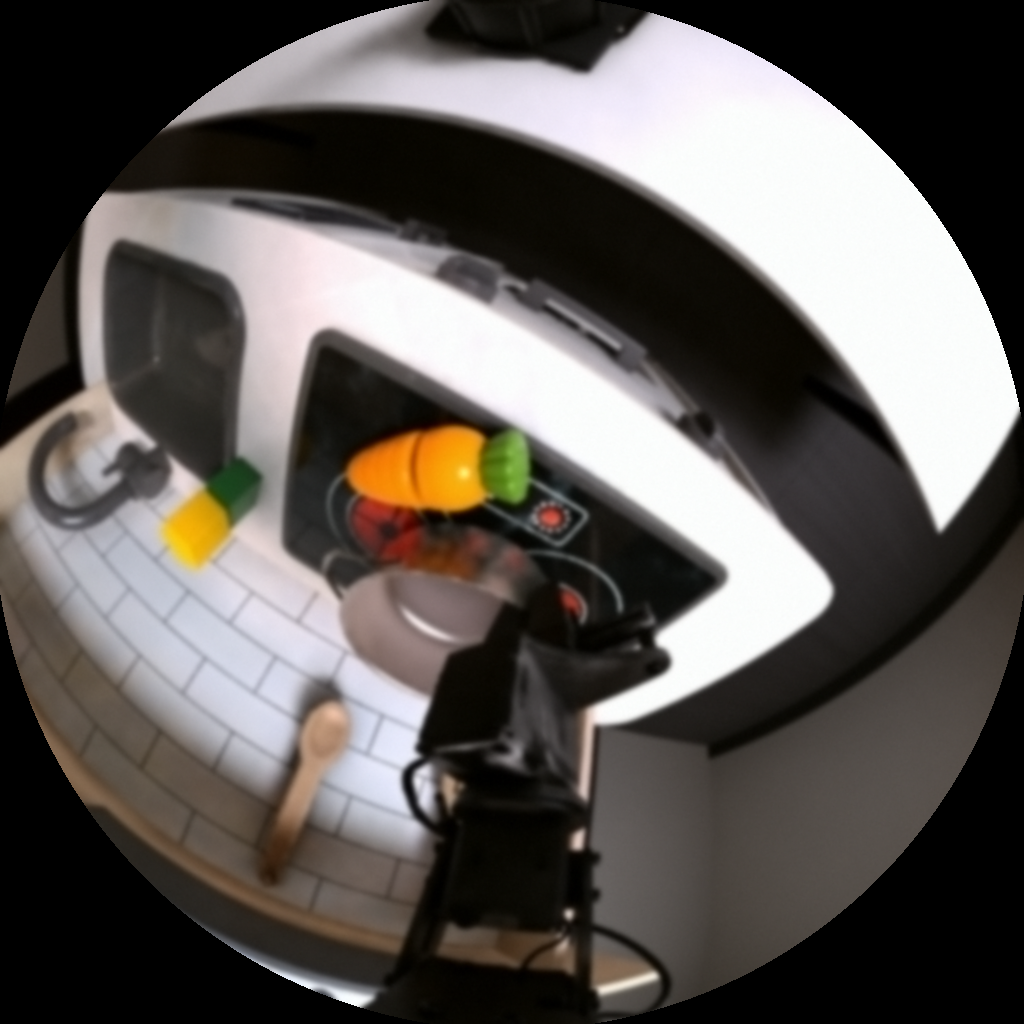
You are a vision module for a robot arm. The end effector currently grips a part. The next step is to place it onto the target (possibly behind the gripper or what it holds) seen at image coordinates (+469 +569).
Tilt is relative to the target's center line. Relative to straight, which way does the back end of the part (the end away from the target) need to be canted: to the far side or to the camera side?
Far side
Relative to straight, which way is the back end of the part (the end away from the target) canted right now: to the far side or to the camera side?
Camera side
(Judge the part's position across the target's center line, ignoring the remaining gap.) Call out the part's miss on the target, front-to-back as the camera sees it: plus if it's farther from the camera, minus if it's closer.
+8.5 mm
